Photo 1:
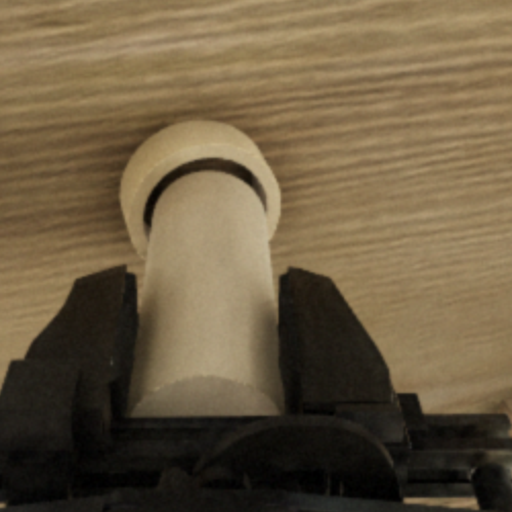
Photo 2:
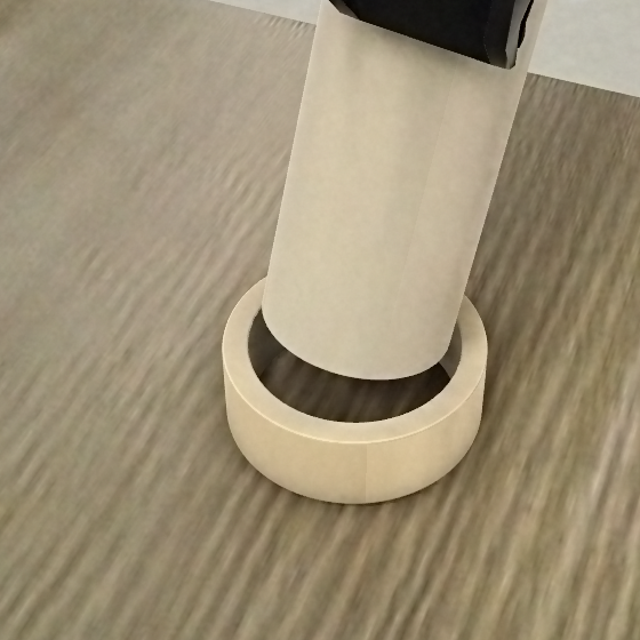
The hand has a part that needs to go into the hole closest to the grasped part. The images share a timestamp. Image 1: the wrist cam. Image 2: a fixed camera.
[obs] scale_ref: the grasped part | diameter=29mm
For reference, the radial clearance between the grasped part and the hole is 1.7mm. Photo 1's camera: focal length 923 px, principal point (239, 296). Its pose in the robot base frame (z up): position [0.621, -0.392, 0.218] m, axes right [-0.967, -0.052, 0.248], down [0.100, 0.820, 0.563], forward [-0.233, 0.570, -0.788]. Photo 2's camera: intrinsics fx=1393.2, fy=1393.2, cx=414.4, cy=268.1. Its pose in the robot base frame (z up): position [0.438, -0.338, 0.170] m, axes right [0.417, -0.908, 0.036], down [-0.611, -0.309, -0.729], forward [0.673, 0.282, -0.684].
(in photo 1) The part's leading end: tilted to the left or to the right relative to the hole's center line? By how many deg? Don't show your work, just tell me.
right, 10 degrees
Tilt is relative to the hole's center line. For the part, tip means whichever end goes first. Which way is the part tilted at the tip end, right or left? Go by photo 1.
Right
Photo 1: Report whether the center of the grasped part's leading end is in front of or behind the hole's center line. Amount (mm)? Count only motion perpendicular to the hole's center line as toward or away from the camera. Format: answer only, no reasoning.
in front, 0.2 mm
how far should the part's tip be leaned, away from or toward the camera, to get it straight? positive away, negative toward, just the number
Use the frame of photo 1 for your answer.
-10°
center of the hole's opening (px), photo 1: (206, 215)
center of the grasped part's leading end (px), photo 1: (209, 223)
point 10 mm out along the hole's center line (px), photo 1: (214, 235)
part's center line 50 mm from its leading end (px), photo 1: (207, 324)
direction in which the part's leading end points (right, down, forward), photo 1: [-0.02, -0.49, 0.87]
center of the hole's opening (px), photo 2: (355, 340)
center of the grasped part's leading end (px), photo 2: (356, 320)
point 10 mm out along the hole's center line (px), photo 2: (355, 293)
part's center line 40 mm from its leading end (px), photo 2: (413, 85)
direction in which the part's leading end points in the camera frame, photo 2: [-0.22, 0.82, 0.53]
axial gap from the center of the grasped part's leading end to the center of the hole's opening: 4.3 mm
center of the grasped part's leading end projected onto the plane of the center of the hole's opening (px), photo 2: (356, 339)
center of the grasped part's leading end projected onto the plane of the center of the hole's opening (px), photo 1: (205, 215)
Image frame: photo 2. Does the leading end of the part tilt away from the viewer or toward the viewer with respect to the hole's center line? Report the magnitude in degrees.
toward, 10 degrees
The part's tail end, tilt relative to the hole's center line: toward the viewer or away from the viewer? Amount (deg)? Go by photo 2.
away, 10 degrees
